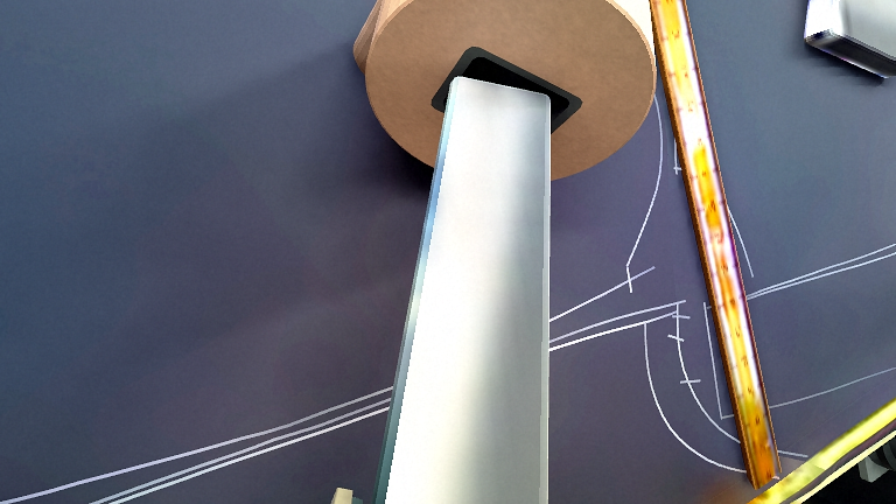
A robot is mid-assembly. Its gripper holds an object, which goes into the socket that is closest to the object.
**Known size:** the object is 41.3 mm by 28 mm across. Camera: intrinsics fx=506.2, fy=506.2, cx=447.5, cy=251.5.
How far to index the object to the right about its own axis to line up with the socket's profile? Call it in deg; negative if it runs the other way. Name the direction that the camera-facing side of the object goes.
18.9
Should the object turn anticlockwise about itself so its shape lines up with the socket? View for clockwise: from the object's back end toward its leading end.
no
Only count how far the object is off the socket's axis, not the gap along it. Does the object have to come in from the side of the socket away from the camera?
No
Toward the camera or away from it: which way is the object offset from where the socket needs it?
Toward
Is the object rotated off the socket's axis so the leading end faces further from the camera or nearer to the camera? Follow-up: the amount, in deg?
further, 7.7°
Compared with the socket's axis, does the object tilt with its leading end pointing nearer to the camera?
no
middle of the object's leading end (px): [495, 109]
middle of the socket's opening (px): [504, 103]
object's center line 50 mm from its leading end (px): [486, 197]
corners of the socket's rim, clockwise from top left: [477, 53], [573, 101], [527, 144], [439, 105]
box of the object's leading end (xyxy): [445, 73, 550, 141]
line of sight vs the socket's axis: 46.1°
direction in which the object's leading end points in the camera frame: [0.12, -0.81, 0.57]
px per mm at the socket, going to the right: 2.3
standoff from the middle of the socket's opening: 5 mm
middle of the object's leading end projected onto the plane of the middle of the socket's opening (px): [496, 99]
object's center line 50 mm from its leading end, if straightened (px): [485, 208]
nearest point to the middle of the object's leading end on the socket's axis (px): [504, 113]
